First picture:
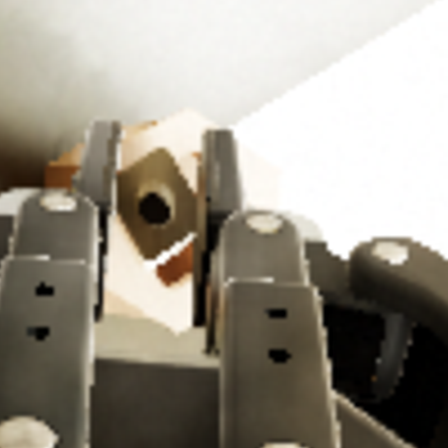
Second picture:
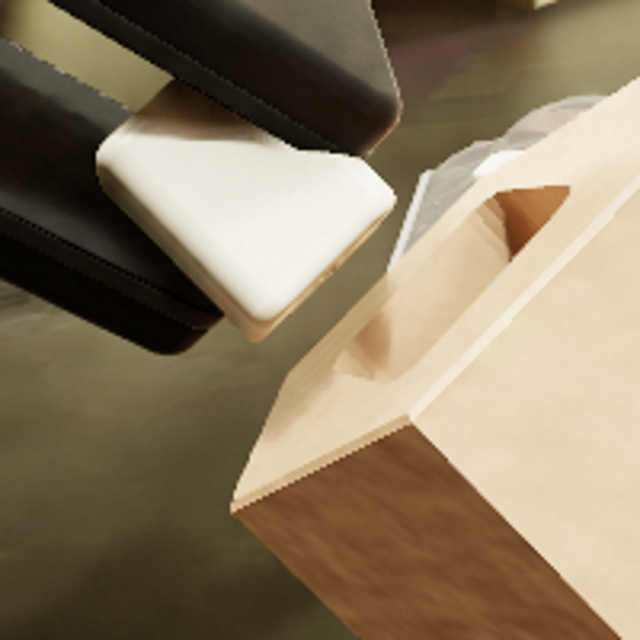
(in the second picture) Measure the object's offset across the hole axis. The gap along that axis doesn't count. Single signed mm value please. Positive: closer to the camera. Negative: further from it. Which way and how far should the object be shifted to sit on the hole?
2.9
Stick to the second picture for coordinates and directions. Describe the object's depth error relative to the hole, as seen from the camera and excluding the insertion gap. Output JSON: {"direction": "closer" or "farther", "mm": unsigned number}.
{"direction": "farther", "mm": 2.9}
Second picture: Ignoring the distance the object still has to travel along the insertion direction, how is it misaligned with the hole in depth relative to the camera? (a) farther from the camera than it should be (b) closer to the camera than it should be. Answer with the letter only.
a
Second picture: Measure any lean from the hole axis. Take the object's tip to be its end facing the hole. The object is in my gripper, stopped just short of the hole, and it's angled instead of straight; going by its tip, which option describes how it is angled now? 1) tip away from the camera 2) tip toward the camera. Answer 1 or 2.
2
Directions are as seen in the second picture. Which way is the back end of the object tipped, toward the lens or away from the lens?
Away from the lens
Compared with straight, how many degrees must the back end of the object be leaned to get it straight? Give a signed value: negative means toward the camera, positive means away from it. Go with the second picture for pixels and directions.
-10.0°
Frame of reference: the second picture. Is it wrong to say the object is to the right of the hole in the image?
Yes
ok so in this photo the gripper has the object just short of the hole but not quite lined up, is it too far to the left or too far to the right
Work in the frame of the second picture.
too far to the left
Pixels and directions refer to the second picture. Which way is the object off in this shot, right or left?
It's off to the left.
